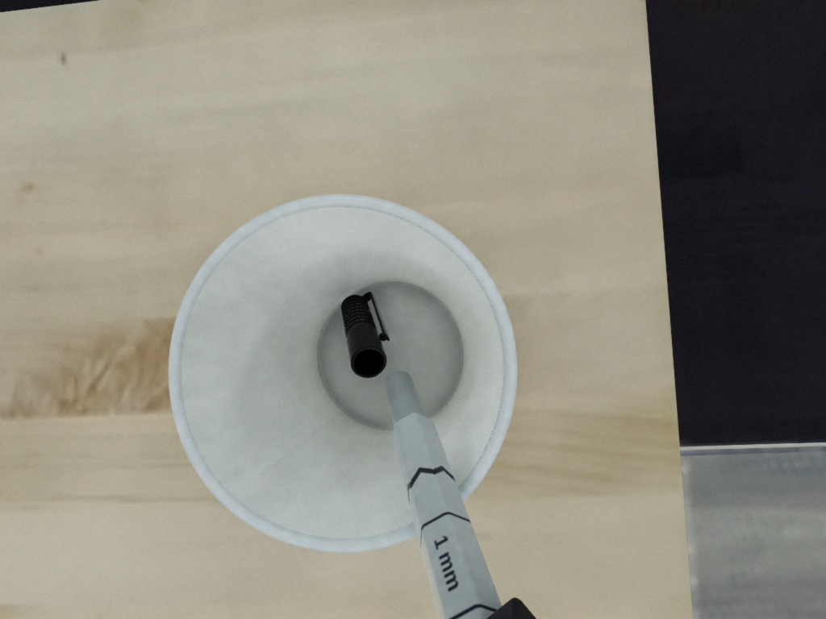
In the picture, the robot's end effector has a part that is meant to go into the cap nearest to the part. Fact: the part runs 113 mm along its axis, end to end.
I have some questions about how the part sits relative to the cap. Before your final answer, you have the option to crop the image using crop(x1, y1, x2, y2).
crop(290, 290, 480, 480)
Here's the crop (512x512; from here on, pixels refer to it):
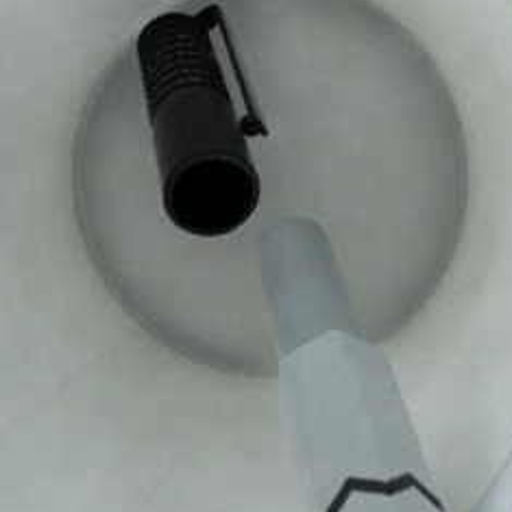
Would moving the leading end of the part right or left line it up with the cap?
left
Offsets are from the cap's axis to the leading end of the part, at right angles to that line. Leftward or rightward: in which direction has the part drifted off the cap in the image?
Rightward
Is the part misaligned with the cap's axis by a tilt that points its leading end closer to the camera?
no
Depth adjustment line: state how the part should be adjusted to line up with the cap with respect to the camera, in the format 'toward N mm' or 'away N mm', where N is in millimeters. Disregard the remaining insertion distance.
away 2.4 mm
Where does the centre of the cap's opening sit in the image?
(212, 195)
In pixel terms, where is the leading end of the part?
(292, 251)
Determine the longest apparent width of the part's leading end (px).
79 px
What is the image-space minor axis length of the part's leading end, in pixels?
68 px
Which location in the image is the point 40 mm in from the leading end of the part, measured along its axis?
(358, 462)
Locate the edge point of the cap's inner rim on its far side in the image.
(222, 229)
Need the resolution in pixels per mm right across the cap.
8.0
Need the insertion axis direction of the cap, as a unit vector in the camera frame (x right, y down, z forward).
[-0.20, -0.42, 0.89]
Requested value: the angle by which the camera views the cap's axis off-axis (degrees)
31 degrees
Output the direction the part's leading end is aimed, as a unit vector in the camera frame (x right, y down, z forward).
[-0.17, -0.35, 0.92]
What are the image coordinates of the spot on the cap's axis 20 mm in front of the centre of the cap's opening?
(235, 282)
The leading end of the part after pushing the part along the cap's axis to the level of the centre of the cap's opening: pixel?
(263, 163)
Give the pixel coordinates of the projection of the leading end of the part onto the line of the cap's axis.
(236, 286)
